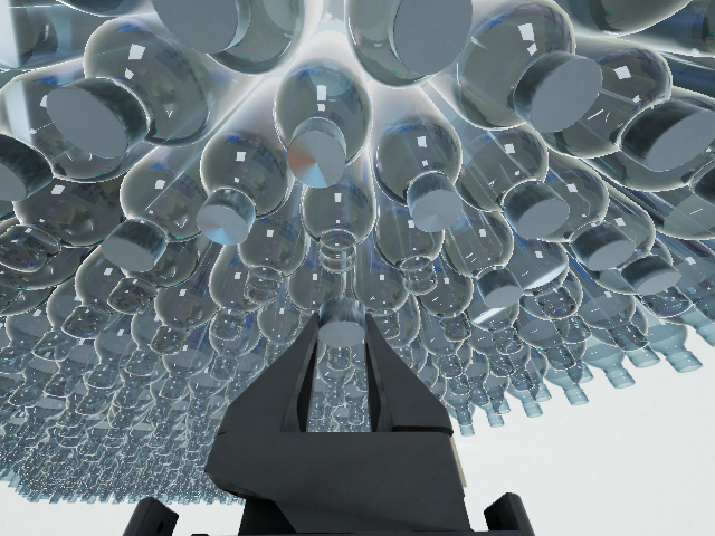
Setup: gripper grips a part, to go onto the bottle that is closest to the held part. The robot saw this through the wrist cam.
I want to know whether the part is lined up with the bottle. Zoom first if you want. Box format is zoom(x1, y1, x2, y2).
zoom(290, 240, 420, 370)
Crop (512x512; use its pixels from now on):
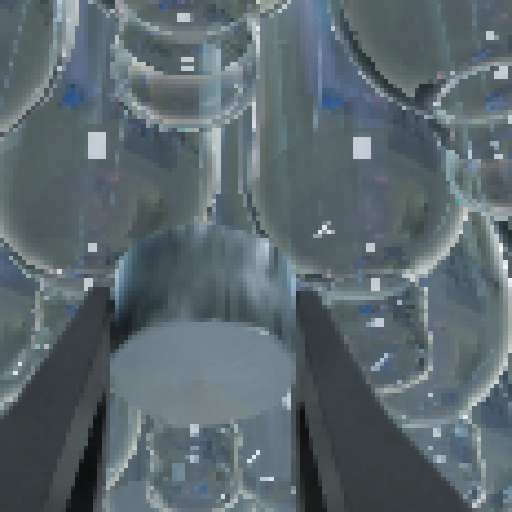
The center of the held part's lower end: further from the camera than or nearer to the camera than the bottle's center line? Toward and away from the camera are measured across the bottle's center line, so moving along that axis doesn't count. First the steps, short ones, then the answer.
Leading end at (205, 281), bottle at (185, 83)
Gap along the axis ≈ 31.3 mm
Pushed straight on, it lands at (206, 135)
Its miss has a component of 51.6 px further from the camera
Scale that way ≈ 4.1 px/mm
Offset = 51.6 / 4.1 = 12.6 mm
=> further
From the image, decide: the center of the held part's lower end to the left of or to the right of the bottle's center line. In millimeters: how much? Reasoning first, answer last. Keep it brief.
Leading end at (205, 281), bottle at (185, 83)
Gap along the axis ≈ 31.3 mm
Pushed straight on, it lands at (206, 135)
Its miss has a component of 21.2 px to the right
Scale that way ≈ 5.82 px/mm
Offset = 21.2 / 5.82 = 3.6 mm
=> right, 3.6 mm
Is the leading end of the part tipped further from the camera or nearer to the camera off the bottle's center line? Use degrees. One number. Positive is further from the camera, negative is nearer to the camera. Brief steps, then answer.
If it were straight, the part would be seen about 54° from end-on
It's seen about 54° from end-on
Its tail end leans 54 - 54 = 0°
=> 0
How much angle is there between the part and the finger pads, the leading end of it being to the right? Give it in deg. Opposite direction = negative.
0
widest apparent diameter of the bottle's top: 146 px
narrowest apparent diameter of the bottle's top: 105 px
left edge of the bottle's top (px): (111, 82)
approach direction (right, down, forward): [-0.04, -0.71, 0.70]
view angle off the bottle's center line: 44°
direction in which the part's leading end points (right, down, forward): [-0.02, -0.71, 0.71]
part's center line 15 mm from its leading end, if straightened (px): (205, 365)
